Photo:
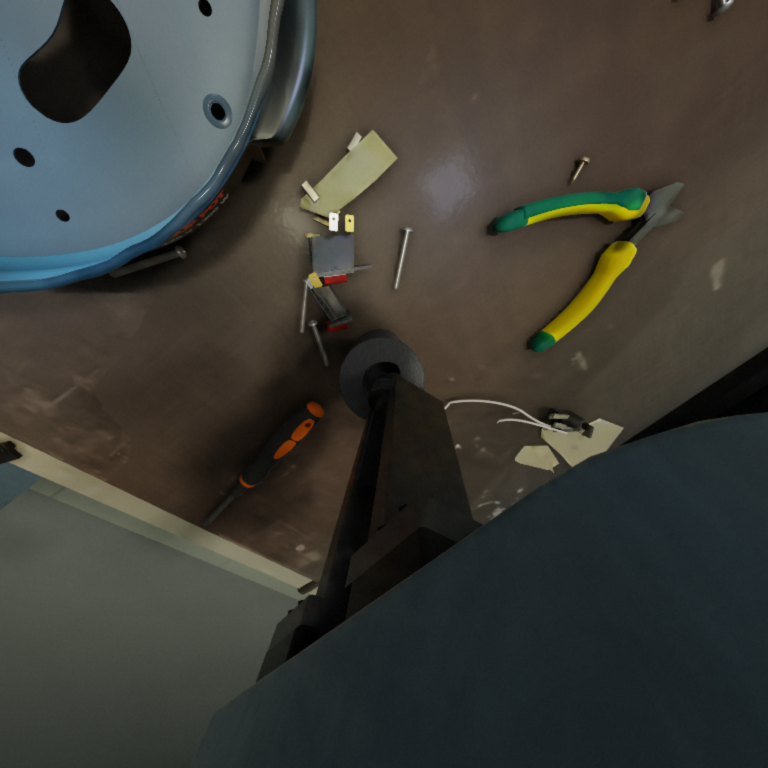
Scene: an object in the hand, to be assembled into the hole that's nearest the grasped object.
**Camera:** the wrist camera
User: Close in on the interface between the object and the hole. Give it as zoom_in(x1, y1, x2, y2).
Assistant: zoom_in(330, 340, 440, 450)
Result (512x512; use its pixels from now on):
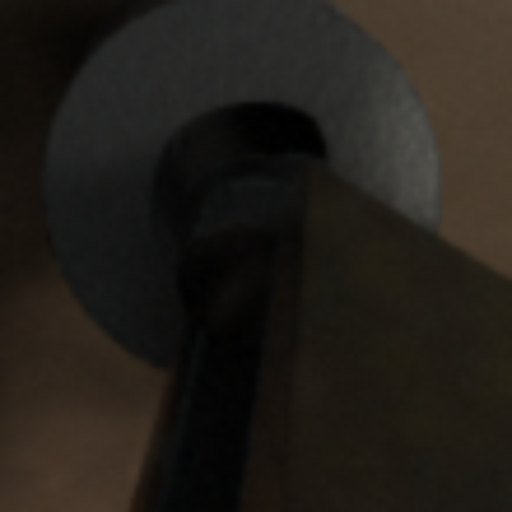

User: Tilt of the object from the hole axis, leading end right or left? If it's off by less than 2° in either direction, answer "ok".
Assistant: right
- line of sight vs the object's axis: 27°

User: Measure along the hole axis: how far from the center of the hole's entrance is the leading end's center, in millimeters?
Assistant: Hard to tell when looking along the axis: roughly 0 to 11 mm. A look from the side would settle it.

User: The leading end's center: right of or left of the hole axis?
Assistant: right

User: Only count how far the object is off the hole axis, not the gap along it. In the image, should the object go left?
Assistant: Yes
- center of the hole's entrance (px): (238,192)
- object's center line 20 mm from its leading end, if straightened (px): (249,263)
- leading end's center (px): (263,234)
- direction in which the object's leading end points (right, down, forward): [0.16, -0.40, 0.90]

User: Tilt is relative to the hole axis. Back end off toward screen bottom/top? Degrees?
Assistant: Toward screen bottom, 16°

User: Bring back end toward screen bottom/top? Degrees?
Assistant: Toward screen top, 16°
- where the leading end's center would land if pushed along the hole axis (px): (267,224)
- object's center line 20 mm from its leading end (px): (234,314)

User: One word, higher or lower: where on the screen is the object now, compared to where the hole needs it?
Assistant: lower

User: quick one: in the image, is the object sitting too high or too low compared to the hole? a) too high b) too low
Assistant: b
